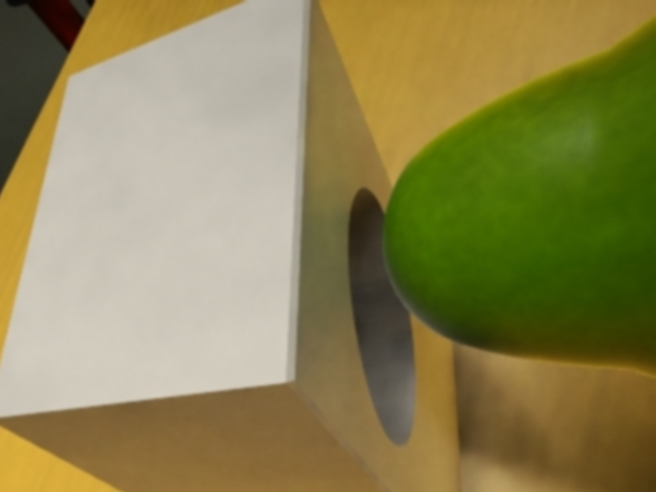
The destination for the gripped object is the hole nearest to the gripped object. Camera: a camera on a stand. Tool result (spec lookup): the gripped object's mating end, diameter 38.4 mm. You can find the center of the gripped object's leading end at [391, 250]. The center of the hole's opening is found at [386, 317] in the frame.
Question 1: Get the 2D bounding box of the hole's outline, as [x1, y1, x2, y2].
[348, 188, 415, 446]
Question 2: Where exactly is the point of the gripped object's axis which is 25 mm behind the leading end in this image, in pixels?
[599, 217]
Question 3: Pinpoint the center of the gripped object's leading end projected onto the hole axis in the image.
[408, 313]
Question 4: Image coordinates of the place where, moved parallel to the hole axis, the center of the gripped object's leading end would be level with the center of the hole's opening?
[368, 255]
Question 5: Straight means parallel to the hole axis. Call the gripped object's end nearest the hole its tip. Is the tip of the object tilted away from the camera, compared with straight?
Yes
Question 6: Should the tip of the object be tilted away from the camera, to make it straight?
No
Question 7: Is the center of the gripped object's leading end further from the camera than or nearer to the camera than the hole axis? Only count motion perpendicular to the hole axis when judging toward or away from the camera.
nearer
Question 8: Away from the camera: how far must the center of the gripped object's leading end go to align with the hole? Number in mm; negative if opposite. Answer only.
5.6
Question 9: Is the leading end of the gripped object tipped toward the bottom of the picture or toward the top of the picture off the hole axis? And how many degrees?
up, 3°
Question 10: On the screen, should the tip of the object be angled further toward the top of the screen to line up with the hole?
No
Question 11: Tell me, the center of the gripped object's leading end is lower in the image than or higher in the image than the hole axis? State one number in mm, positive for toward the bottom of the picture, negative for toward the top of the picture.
-9.5
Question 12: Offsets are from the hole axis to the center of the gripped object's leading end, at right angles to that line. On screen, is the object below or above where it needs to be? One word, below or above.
above
